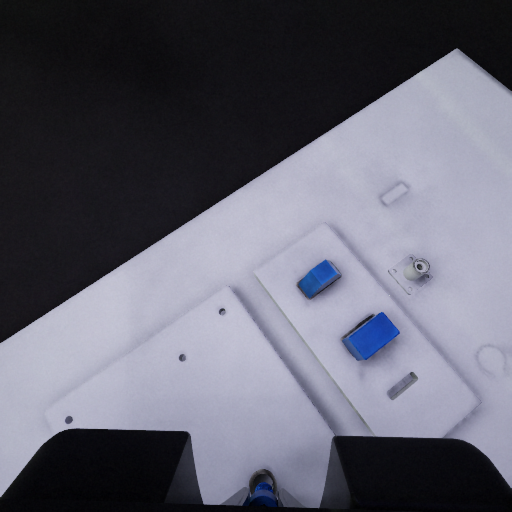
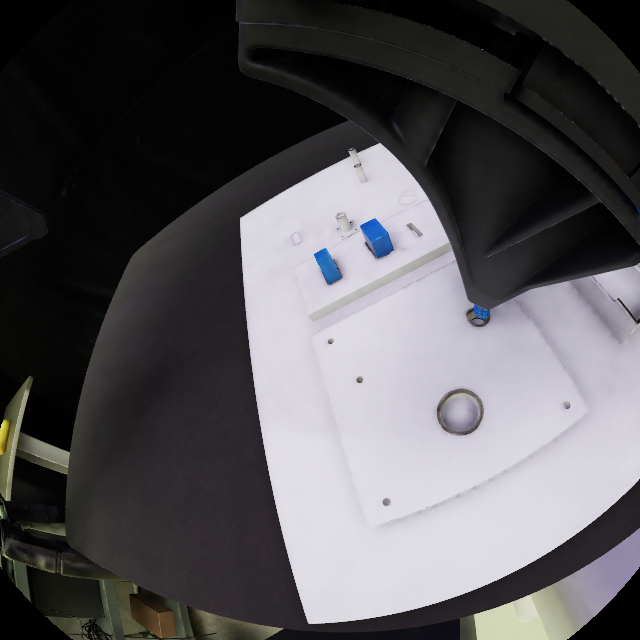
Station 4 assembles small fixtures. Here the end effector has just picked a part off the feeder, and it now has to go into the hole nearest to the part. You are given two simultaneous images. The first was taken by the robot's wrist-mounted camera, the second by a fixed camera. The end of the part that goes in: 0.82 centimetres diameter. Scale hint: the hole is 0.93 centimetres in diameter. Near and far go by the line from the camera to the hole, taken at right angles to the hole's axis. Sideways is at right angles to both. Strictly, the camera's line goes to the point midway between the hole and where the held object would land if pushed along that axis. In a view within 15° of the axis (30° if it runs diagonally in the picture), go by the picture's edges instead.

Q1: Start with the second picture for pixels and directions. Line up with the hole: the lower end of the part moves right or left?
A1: Left

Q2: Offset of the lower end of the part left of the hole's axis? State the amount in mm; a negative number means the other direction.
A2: -1.7
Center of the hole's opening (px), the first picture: (262, 485)
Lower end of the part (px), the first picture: (263, 492)
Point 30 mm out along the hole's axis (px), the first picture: (260, 509)
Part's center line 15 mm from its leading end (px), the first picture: (263, 503)
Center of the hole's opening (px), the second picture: (478, 316)
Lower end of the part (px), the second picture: (481, 311)
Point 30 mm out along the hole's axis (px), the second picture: (480, 278)
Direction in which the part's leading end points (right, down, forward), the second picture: [0.43, 0.52, 0.74]
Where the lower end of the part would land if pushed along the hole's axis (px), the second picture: (481, 315)
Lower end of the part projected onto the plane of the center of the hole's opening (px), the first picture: (264, 490)
